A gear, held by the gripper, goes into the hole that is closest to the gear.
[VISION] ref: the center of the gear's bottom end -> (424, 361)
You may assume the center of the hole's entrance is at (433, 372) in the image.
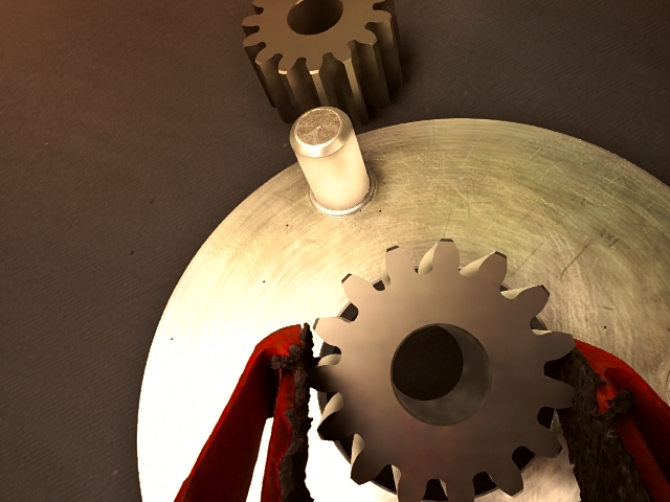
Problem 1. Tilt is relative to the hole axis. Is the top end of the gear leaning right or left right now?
Right
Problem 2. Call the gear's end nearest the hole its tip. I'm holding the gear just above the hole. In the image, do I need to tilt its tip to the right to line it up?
Yes
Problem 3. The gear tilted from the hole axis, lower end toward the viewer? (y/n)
no
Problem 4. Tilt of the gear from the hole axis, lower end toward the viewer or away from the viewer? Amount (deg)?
away, 23 deg
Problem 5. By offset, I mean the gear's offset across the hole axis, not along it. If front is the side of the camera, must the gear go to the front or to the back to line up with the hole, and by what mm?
To the back, 1 mm.
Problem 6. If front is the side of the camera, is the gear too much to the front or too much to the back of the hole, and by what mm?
Too much to the front, 1 mm.
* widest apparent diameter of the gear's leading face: 219 px
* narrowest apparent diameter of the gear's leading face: 213 px
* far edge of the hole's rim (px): (402, 269)
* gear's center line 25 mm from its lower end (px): (440, 374)
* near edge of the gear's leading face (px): (452, 470)
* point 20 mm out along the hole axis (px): (424, 342)
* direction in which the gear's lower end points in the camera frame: [0.05, 0.11, 0.99]
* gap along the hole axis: 12 mm
